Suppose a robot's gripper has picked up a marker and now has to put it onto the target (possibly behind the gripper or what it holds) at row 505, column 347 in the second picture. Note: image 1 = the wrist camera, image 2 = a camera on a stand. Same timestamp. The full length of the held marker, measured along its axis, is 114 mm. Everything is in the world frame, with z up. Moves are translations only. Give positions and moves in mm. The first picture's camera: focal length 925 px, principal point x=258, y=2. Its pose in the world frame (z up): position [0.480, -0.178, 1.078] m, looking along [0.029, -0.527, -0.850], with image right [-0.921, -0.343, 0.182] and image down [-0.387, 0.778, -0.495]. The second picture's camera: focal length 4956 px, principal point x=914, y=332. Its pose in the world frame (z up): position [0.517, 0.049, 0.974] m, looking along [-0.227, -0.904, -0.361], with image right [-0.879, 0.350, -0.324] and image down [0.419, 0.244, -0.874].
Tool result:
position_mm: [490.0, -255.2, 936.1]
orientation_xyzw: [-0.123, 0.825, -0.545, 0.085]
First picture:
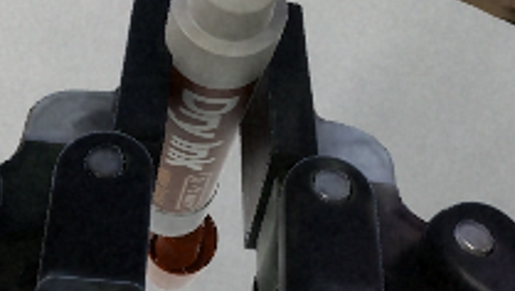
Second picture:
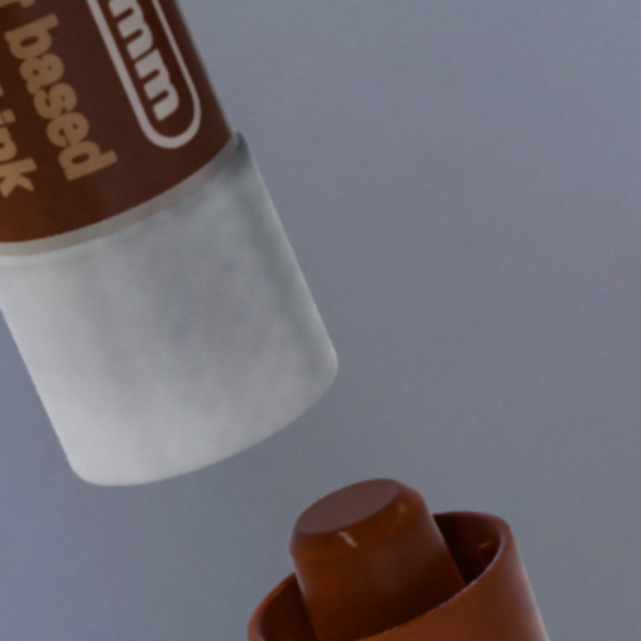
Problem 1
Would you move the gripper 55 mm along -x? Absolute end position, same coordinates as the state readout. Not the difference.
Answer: [435.0, -255.2, 936.1]
